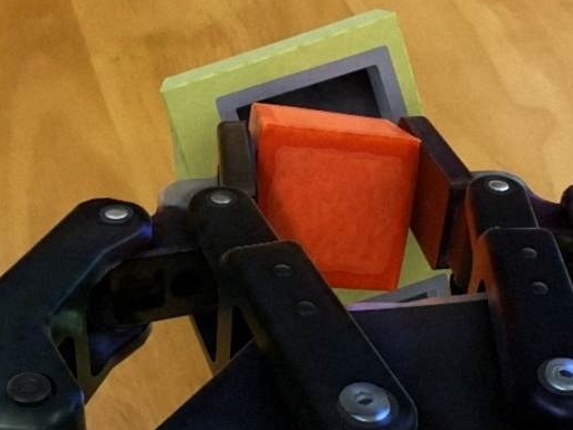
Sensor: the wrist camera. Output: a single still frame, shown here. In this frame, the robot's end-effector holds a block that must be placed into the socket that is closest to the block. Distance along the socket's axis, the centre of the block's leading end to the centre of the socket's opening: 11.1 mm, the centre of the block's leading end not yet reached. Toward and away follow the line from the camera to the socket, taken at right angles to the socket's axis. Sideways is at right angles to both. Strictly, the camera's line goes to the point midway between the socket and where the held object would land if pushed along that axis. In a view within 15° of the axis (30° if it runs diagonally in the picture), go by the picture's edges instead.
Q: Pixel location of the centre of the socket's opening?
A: (327, 155)
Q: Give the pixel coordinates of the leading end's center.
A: (310, 180)
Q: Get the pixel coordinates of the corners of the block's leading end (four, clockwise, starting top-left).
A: (251, 101), (389, 116), (365, 253), (231, 241)
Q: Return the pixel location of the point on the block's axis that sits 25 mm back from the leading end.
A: (329, 207)
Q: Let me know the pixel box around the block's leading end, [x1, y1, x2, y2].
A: [231, 101, 389, 253]
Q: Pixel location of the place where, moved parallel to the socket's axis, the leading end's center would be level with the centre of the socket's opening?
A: (305, 169)
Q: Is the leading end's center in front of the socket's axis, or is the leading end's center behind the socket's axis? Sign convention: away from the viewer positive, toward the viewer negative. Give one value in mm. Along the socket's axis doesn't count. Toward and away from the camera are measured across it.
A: 0.1
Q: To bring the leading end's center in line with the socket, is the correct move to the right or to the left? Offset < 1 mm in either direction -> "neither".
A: right
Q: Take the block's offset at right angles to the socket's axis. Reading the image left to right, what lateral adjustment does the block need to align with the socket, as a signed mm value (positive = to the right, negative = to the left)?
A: +7.2 mm
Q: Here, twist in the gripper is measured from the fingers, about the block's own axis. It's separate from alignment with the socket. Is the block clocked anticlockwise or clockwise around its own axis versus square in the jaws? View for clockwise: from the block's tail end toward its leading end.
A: clockwise
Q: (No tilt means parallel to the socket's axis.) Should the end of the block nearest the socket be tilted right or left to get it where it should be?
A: right
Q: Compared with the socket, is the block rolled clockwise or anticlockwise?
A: clockwise
